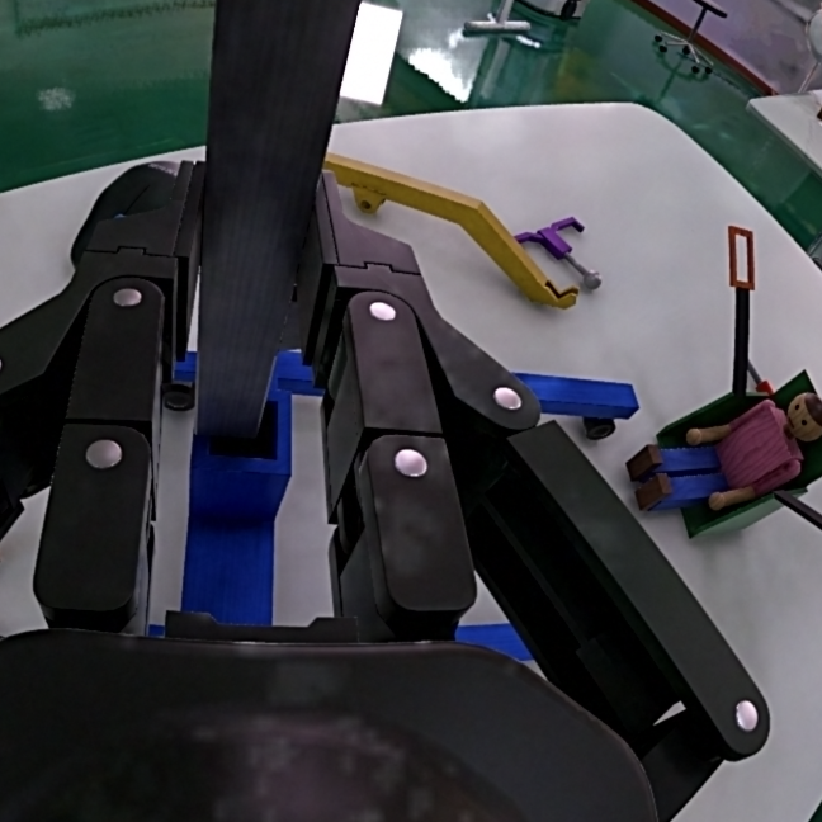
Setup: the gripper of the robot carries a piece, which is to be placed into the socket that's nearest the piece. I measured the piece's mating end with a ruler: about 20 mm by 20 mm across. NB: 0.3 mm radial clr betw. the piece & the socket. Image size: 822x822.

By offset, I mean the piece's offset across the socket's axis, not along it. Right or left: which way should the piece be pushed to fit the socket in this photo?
It should be pushed to the right.
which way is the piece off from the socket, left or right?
left
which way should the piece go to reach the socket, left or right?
right
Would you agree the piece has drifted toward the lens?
No
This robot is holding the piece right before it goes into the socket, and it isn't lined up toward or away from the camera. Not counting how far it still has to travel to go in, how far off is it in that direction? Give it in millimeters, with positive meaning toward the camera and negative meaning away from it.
-4.5 mm
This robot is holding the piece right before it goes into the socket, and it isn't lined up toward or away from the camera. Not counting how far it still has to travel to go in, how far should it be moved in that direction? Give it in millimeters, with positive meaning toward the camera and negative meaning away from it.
+4.5 mm
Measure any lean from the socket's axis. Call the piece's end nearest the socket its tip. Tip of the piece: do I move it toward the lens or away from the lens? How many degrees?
Toward the lens, 4°
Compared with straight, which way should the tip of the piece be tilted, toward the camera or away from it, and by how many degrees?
Toward the camera, 4°
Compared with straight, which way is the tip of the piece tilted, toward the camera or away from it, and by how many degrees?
Away from the camera, 4°
